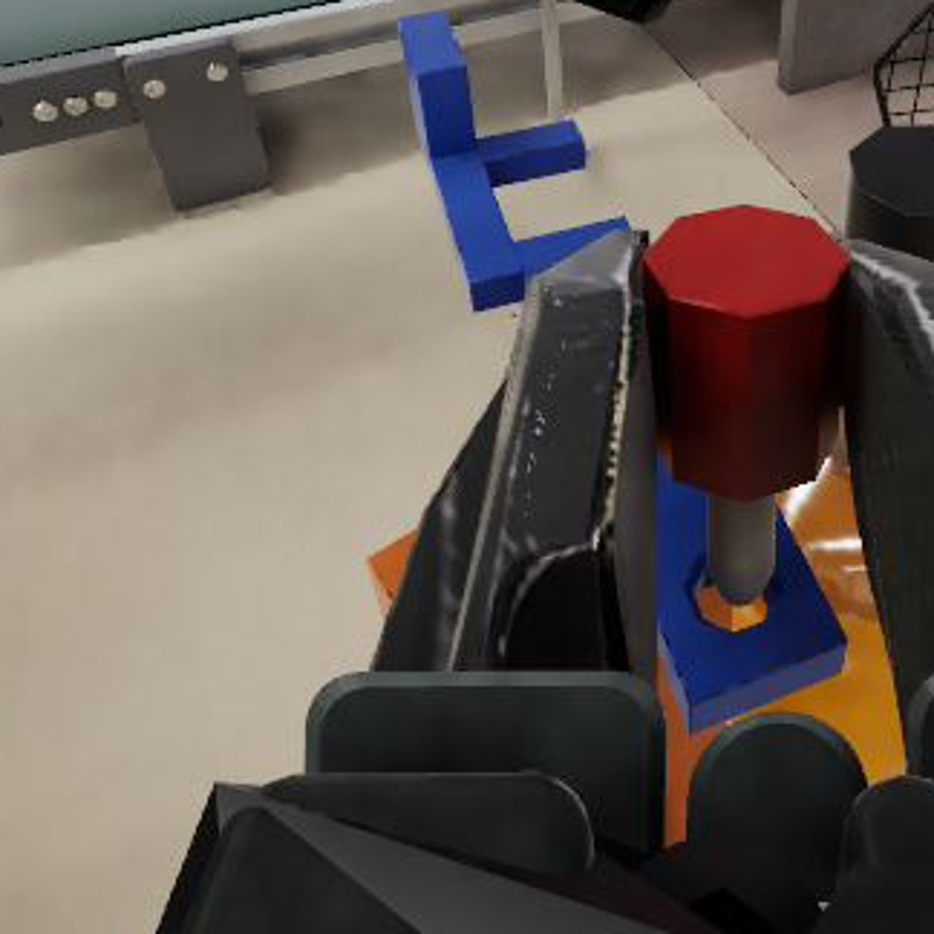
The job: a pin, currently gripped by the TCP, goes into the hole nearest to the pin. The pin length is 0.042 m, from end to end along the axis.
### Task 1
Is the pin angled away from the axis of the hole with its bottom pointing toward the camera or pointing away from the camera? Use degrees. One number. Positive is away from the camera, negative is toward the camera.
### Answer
-9

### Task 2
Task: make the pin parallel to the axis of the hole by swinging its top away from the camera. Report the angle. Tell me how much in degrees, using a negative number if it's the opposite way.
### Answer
-9

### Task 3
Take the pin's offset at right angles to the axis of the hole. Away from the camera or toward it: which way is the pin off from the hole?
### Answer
toward

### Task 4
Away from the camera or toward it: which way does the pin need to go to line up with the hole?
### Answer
away

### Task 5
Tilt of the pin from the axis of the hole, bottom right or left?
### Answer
Right

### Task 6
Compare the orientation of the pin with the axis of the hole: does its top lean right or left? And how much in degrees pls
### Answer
Left, 2 degrees
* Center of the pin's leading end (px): (739, 592)
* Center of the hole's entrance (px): (733, 587)
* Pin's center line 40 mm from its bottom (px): (746, 272)
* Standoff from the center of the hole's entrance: 2.7 mm
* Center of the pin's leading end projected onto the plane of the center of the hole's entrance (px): (738, 606)
